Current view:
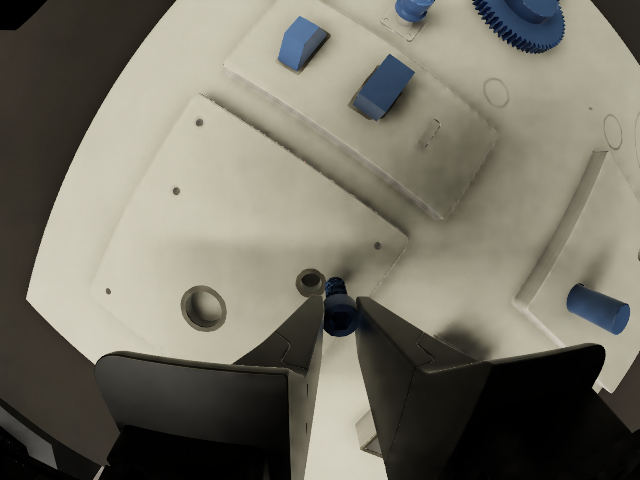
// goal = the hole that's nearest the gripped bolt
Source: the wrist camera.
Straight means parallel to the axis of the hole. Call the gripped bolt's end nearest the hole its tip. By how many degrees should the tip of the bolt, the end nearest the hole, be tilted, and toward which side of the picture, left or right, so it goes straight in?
1.9° to the left
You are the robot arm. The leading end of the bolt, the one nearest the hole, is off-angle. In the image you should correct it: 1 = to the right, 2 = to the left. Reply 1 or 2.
2
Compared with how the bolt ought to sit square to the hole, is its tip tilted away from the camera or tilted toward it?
Toward it
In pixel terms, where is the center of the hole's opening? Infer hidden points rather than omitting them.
(310, 283)
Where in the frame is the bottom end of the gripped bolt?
(334, 285)
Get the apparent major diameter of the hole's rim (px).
21 px
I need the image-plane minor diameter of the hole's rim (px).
20 px
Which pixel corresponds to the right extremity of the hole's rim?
(321, 281)
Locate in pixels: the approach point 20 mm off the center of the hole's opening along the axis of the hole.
(311, 299)
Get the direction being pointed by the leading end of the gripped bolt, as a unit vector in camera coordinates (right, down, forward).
[-0.03, -0.28, 0.96]
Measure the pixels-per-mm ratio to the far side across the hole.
2.3
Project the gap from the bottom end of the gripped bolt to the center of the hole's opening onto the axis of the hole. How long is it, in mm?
4 mm
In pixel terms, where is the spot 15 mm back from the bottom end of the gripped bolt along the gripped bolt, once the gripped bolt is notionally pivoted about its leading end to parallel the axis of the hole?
(338, 297)
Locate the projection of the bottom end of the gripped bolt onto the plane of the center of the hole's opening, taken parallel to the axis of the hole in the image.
(334, 282)
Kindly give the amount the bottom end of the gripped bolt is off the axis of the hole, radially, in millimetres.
10 mm
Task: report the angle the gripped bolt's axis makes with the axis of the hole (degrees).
7.7°
